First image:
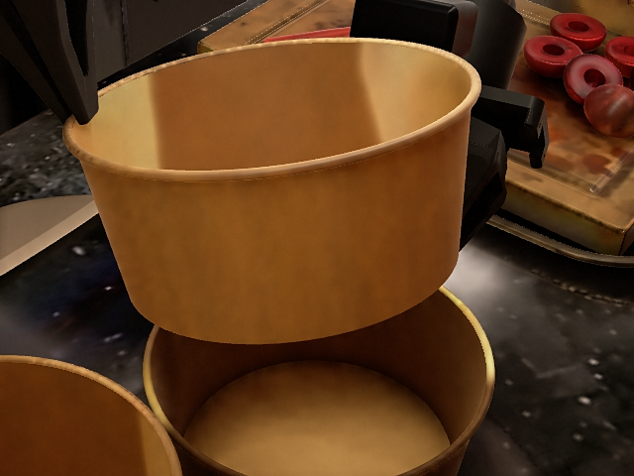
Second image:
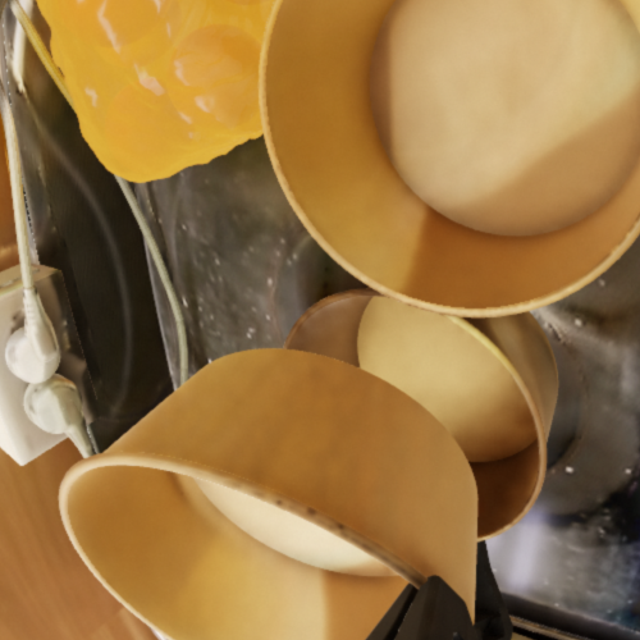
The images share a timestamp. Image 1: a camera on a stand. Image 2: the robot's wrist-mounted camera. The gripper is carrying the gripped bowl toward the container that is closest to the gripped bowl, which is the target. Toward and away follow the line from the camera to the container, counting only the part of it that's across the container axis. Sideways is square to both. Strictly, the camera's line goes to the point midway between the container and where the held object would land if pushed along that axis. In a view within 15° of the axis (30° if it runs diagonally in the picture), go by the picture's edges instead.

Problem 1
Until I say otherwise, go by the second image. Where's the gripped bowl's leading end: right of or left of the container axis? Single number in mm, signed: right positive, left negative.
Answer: -10.9

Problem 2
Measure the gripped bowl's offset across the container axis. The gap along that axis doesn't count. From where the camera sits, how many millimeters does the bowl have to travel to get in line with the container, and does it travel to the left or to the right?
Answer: 10.9 mm, to the right

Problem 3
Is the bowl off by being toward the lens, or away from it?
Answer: Toward the lens, 15.1 mm.

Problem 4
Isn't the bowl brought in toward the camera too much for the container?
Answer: Yes

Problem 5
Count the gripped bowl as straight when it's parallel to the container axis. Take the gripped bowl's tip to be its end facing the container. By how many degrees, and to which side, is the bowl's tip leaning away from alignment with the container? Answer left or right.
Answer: 15 degrees, left

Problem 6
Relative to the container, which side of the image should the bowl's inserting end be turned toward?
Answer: Right
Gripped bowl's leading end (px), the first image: (292, 261)
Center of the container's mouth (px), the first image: (319, 355)
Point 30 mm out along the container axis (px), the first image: (320, 299)
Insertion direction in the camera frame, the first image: [-0.02, 0.79, 0.61]
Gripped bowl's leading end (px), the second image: (318, 479)
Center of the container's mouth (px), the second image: (397, 432)
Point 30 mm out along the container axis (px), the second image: (364, 470)
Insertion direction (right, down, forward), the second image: [0.49, -0.38, 0.78]
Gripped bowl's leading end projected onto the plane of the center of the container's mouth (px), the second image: (396, 399)
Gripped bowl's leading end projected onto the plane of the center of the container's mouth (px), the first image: (292, 381)

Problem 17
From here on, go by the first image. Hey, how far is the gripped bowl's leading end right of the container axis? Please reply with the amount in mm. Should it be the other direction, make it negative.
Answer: -10.7

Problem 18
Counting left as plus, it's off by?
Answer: 10.7 mm
